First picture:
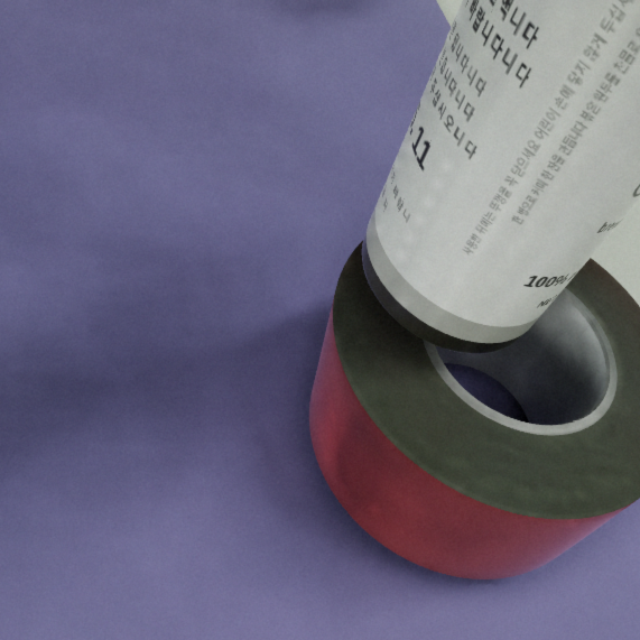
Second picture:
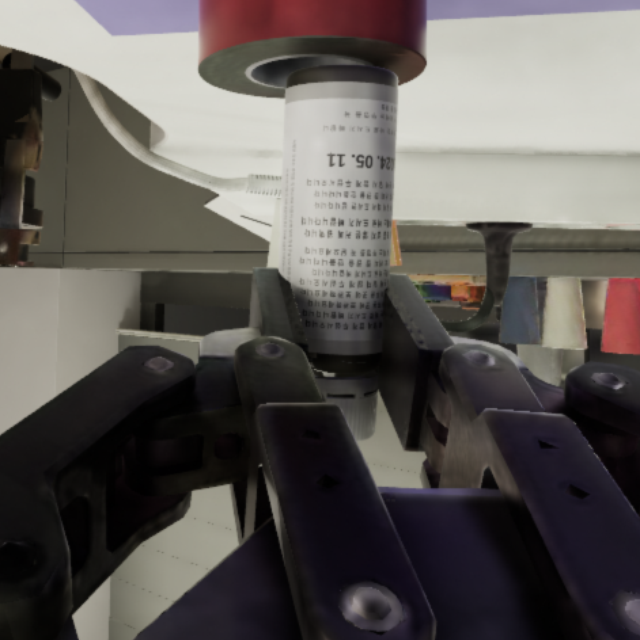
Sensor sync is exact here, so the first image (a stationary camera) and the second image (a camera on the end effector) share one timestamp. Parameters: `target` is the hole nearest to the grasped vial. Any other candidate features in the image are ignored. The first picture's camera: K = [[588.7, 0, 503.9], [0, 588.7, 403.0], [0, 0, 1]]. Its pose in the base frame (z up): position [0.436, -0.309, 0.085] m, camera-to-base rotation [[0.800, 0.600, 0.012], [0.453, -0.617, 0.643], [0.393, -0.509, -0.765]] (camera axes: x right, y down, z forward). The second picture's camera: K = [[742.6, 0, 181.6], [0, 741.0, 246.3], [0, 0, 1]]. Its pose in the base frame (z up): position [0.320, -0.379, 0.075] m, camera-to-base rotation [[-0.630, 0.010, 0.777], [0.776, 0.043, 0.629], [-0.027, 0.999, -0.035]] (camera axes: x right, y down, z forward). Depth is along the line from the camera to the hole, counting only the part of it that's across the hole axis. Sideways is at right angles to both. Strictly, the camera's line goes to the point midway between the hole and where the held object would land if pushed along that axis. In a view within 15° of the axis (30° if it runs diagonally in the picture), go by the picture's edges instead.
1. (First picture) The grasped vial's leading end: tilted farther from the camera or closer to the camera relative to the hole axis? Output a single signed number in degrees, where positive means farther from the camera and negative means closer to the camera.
-2
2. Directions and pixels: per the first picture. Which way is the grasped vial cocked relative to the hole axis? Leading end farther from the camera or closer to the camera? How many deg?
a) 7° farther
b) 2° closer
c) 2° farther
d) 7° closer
b
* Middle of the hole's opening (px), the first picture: (524, 339)
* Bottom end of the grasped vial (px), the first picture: (447, 284)
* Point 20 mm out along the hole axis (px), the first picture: (599, 234)
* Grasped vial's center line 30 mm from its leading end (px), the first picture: (576, 77)
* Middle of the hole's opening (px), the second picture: (309, 73)
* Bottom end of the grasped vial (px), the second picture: (341, 73)
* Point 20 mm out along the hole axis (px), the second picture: (307, 159)
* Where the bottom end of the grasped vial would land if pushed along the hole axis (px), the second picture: (342, 59)
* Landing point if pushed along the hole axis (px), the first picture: (440, 299)
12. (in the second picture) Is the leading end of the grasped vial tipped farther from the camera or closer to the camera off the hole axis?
Closer
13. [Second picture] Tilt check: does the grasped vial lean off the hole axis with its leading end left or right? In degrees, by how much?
Right, 1°
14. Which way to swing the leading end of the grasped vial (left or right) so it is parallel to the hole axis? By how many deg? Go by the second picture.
Left, 1°
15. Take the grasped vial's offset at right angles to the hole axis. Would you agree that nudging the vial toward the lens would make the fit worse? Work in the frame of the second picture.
Yes
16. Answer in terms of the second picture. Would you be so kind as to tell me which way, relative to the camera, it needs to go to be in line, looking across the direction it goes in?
Away from the camera
